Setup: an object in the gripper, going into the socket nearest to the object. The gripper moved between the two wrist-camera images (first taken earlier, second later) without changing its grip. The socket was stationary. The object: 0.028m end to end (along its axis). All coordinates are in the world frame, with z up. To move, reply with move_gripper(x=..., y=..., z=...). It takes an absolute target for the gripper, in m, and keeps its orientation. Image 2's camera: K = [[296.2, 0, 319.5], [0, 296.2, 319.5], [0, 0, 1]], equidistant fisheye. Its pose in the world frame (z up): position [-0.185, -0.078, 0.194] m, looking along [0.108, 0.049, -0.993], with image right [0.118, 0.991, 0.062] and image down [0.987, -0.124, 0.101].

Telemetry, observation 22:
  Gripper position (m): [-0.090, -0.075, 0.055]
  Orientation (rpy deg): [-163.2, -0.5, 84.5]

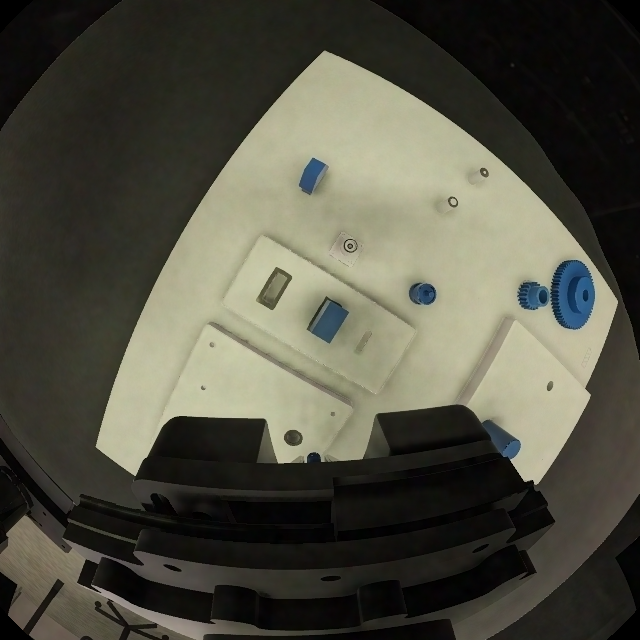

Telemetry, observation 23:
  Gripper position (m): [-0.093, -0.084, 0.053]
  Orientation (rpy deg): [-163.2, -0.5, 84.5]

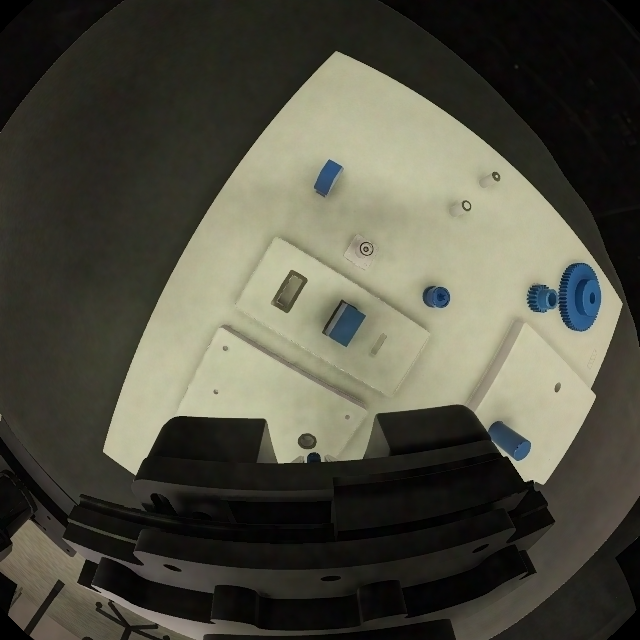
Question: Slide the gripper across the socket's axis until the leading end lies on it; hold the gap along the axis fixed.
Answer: move_gripper(x=-0.093, y=-0.088, z=0.053)
